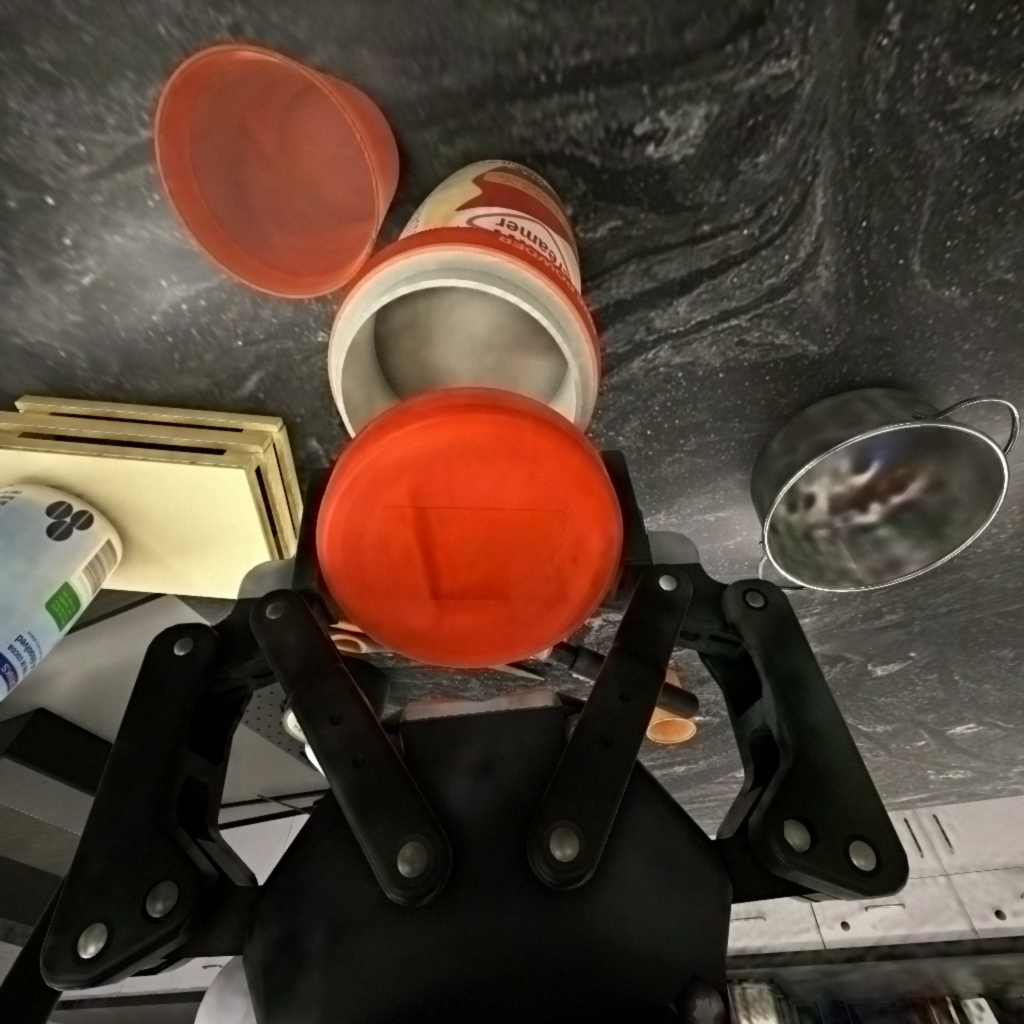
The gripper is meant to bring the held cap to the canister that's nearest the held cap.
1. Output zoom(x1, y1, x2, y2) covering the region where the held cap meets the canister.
zoom(230, 120, 760, 650)
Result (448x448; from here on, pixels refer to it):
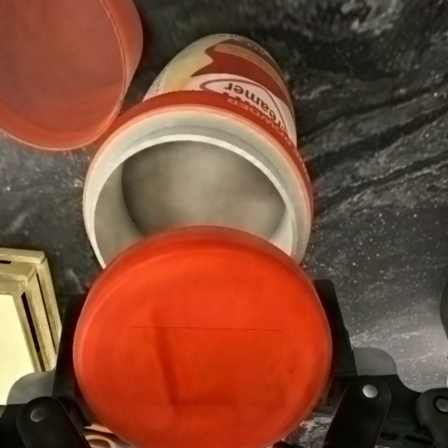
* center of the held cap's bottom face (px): (205, 345)
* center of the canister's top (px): (193, 242)
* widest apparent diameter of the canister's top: 212 px
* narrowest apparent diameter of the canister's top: 183 px
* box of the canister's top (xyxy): [89, 137, 296, 321]
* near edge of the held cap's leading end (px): (226, 226)
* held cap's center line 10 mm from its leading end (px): (205, 363)
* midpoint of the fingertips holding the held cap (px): (202, 288)
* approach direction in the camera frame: [0.04, -0.64, 0.77]
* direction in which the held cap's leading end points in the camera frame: [-0.08, -0.49, 0.87]
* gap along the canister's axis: 21.7 mm
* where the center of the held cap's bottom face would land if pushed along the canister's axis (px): (211, 303)
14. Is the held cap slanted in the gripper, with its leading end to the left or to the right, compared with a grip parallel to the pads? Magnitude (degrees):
0°
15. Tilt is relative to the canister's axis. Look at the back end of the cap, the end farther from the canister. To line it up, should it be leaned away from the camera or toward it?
Away
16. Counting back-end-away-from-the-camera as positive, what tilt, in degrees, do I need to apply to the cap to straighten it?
12 degrees
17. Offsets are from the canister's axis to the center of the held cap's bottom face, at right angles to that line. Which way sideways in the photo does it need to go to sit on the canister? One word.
left
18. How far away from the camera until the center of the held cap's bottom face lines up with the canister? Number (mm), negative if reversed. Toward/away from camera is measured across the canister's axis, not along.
-21.7
